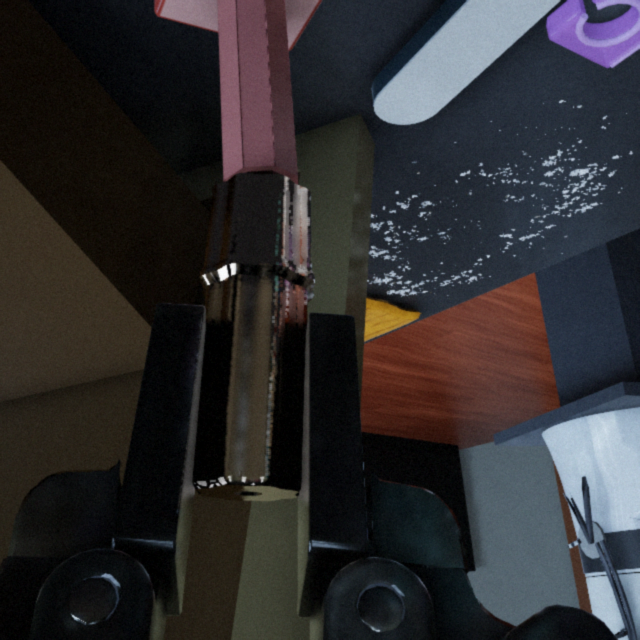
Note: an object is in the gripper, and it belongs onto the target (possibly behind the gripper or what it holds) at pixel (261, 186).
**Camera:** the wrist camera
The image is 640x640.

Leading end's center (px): (261, 199)
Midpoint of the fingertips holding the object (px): (255, 349)
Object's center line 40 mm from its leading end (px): (250, 439)
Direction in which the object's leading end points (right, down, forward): [0.01, -0.93, 0.37]
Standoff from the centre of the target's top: 4.8 mm
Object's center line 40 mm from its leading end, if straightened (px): (274, 439)
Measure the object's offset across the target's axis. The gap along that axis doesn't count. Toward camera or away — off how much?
3.8 mm toward the camera.
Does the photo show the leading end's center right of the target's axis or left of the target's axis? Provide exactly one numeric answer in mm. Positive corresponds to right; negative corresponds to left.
-0.1
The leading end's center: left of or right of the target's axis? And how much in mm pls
Left, 0.1 mm
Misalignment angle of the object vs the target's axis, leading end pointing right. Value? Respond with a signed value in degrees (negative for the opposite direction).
5
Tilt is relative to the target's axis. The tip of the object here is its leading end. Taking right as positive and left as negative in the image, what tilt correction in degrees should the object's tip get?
-5°
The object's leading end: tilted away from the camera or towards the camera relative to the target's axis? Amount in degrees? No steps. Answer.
Away, 1°
